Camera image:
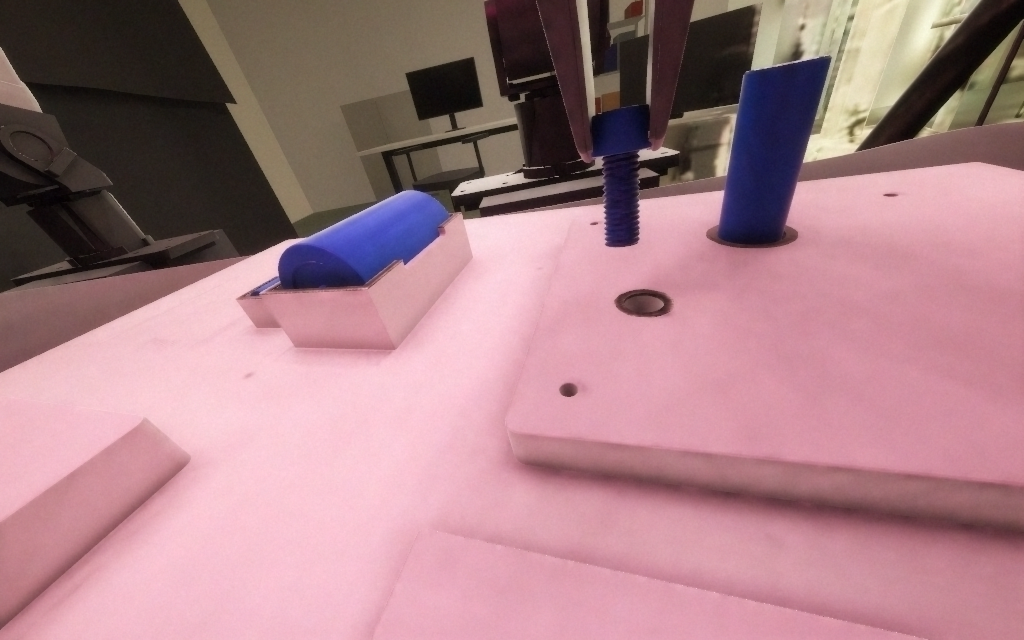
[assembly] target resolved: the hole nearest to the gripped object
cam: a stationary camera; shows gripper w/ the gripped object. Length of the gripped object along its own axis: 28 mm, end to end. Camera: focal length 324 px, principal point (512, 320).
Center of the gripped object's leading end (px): (621, 243)
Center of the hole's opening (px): (643, 302)
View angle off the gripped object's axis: 77 degrees
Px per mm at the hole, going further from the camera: 2.2
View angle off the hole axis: 59 degrees
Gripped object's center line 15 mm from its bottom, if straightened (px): (622, 179)
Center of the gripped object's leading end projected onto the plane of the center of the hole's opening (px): (621, 283)
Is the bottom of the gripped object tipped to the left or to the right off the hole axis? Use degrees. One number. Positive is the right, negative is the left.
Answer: 1
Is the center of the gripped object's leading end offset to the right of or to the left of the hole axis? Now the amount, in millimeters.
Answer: 5.2 mm left
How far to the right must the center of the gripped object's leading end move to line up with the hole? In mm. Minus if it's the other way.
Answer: 5.2
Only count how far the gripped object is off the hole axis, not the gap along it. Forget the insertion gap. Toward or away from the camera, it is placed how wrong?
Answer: Too far away from the camera
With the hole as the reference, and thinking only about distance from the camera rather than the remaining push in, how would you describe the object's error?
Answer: Further from the camera than the target
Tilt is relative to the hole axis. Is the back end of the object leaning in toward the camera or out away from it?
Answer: away
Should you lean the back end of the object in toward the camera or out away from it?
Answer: toward
